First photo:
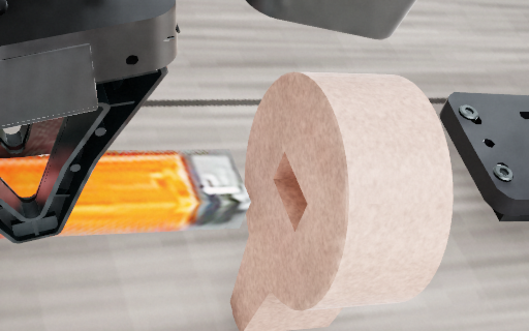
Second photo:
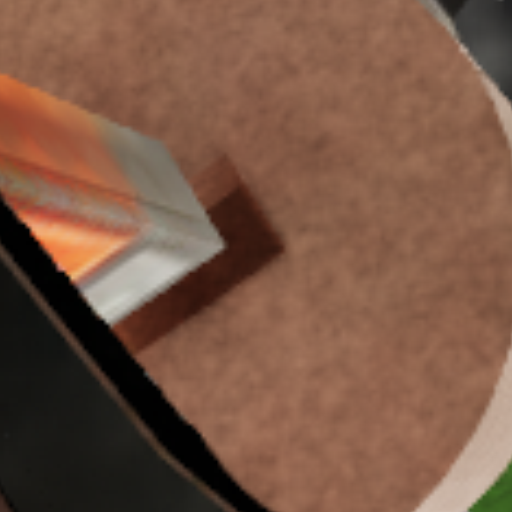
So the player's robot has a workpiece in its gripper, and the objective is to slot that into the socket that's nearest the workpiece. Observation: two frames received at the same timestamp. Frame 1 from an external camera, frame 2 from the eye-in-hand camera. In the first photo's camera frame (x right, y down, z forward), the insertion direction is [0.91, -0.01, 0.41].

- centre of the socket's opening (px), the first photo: (289, 191)
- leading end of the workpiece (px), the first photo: (234, 188)
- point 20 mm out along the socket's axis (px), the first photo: (231, 192)
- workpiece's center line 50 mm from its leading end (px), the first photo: (74, 192)
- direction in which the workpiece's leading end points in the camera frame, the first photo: [0.90, -0.01, 0.43]
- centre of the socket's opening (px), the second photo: (169, 263)
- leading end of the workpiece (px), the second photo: (100, 261)
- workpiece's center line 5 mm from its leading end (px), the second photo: (77, 255)
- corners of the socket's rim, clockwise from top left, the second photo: (57, 274), (226, 153), (286, 250), (110, 371)
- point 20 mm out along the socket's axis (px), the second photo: (90, 239)
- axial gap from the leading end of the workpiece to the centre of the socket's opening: 1.96 cm
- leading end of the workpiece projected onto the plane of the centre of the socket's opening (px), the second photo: (177, 282)
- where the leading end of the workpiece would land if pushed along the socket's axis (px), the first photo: (292, 186)
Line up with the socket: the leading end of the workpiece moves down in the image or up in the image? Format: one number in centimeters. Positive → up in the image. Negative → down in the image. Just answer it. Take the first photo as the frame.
-0.14
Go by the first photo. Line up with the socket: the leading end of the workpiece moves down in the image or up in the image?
down
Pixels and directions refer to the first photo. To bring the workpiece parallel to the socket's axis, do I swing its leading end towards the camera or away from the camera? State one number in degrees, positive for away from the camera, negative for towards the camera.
-1
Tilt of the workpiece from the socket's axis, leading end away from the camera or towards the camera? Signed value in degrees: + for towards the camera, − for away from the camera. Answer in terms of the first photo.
-1
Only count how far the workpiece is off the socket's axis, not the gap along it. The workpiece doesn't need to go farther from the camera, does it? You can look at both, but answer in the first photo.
Yes, it does.
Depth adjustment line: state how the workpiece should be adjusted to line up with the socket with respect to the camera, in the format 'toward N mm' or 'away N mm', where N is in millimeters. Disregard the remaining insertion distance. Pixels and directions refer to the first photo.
away 1.9 mm
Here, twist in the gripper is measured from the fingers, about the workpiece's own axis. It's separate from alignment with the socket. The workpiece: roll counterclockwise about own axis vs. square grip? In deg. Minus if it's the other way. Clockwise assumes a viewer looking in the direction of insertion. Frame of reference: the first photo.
1
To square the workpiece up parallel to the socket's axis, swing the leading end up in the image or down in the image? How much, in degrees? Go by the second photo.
down, 1°
